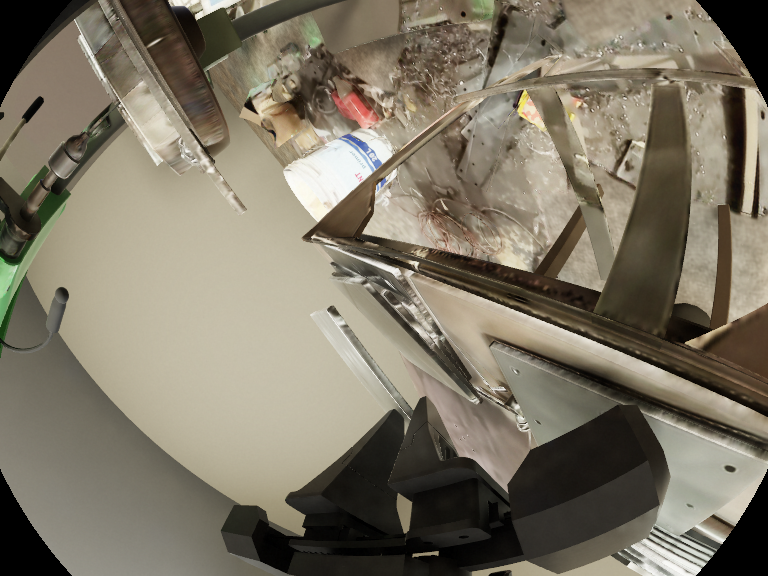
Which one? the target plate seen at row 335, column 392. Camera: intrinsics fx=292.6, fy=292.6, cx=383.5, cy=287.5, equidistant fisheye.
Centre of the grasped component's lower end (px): [374, 381]
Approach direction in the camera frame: [0.69, -0.69, 0.21]
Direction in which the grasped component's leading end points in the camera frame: [0.76, -0.57, 0.32]
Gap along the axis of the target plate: 36.5 mm
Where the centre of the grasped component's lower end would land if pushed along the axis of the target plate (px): [409, 343]
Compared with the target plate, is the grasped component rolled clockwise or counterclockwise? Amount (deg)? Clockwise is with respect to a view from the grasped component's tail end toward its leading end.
Counterclockwise, 7.9°
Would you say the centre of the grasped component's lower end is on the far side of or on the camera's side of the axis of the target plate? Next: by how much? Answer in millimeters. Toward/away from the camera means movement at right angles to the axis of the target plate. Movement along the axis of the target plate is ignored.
Hard to tell from this view: somewhere between 38.0 mm to the camera's side and 10.0 mm to the camera's side. A closer look or another angle would help.
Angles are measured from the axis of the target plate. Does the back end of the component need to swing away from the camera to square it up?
Yes
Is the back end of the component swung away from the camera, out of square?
No
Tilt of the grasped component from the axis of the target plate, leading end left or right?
Right
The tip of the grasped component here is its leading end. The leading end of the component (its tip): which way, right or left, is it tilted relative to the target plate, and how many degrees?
Right, 6.8°
